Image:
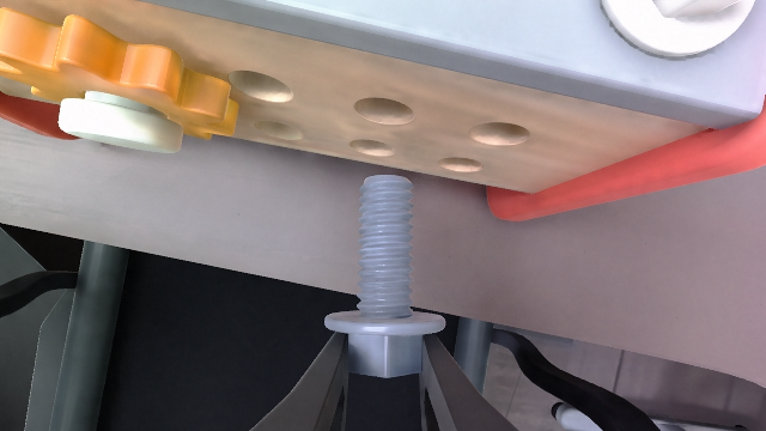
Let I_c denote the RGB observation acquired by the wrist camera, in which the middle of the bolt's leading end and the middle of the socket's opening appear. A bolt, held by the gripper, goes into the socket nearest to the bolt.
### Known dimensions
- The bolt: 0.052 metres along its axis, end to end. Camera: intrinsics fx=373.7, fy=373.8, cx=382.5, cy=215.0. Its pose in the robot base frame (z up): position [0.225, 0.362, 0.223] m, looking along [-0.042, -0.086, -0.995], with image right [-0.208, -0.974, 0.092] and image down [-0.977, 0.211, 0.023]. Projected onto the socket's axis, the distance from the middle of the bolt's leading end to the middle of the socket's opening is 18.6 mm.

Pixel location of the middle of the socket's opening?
[383, 111]
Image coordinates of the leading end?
[388, 180]
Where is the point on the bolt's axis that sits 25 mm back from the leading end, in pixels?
[387, 266]
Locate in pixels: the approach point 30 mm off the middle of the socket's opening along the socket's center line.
[367, 213]
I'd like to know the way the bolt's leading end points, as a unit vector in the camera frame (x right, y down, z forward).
[0.01, -0.99, 0.16]
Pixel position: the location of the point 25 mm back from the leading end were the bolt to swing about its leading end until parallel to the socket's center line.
[374, 265]
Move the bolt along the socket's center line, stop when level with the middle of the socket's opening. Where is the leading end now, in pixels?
[397, 120]
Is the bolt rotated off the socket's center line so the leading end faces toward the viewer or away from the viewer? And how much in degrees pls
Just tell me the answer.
0°
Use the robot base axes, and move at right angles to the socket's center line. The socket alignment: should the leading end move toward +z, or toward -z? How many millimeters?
4.2 mm +z
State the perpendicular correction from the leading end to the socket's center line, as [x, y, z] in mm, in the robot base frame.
[2.4, 4.1, 4.2]
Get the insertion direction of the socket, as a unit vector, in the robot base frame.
[0.92, -0.37, -0.16]
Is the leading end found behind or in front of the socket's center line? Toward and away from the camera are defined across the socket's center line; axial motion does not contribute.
Behind
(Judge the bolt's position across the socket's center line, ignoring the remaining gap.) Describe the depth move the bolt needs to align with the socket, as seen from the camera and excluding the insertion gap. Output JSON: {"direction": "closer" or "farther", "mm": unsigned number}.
{"direction": "closer", "mm": 4.6}
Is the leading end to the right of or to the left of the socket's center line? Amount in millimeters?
4.4 mm right
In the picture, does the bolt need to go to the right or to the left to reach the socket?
It needs to go to the left.
